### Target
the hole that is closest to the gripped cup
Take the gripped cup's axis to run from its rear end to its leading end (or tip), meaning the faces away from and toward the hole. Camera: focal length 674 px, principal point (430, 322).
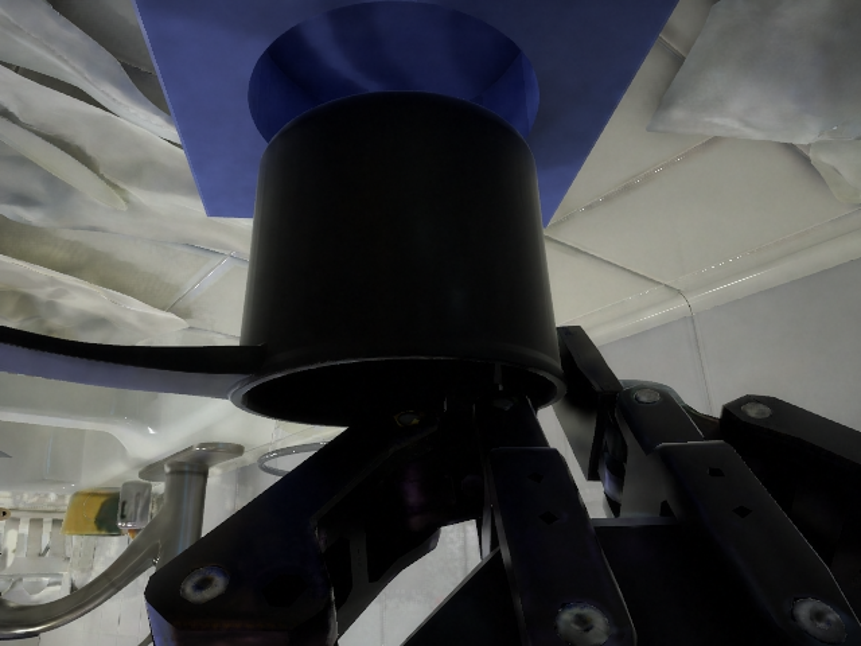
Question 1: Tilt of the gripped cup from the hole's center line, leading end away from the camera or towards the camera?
Towards
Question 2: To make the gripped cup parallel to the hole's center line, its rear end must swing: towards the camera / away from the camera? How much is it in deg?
Towards, 2 deg
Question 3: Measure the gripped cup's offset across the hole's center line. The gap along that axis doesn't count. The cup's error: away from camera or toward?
Away from the camera.
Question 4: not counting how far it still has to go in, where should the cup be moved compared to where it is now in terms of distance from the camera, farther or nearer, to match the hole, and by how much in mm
nearer, 6.6 mm
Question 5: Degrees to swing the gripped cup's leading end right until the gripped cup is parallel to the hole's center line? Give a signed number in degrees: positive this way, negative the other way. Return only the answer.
1
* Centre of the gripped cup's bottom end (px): (397, 169)
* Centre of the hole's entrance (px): (395, 115)
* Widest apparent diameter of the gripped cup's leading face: 261 px
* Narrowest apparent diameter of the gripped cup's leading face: 142 px
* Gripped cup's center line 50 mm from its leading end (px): (403, 352)
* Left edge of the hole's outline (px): (250, 116)
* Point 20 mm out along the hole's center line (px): (397, 182)
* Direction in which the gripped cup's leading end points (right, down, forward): [-0.05, -0.94, 0.33]
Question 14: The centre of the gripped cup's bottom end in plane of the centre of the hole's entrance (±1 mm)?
No
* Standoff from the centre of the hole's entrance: 11.8 mm
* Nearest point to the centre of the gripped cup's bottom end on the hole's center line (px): (396, 154)
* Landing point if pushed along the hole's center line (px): (396, 131)
